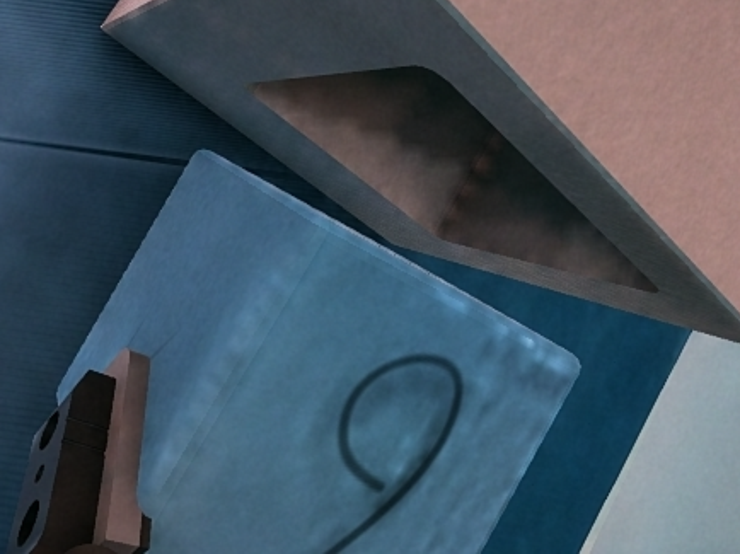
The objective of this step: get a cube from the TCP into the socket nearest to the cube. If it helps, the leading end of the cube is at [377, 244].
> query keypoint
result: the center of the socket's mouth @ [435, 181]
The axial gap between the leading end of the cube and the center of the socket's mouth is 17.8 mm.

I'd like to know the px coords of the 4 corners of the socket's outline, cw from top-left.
[238, 83], [430, 63], [668, 297], [437, 239]
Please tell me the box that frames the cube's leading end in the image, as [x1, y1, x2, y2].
[197, 143, 592, 364]
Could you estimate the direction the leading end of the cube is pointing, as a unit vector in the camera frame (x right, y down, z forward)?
[0.49, -0.87, 0.01]
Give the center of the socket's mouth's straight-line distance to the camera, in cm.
15.0 cm
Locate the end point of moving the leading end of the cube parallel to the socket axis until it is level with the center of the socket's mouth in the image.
[417, 175]
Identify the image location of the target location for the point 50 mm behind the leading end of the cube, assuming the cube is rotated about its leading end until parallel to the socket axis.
[256, 454]
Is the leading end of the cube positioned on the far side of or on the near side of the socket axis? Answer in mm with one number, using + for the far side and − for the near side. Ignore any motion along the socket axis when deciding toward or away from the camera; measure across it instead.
3.0
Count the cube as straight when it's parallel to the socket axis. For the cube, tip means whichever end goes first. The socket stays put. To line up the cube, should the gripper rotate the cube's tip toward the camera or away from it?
Rotate the tip 10° away from the camera.
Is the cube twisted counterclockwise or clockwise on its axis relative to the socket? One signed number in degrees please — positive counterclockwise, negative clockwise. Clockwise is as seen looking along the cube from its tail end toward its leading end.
1
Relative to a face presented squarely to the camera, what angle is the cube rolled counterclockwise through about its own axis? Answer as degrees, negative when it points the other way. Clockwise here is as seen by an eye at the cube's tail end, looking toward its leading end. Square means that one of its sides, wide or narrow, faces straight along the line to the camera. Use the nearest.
-32
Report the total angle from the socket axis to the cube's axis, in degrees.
10°
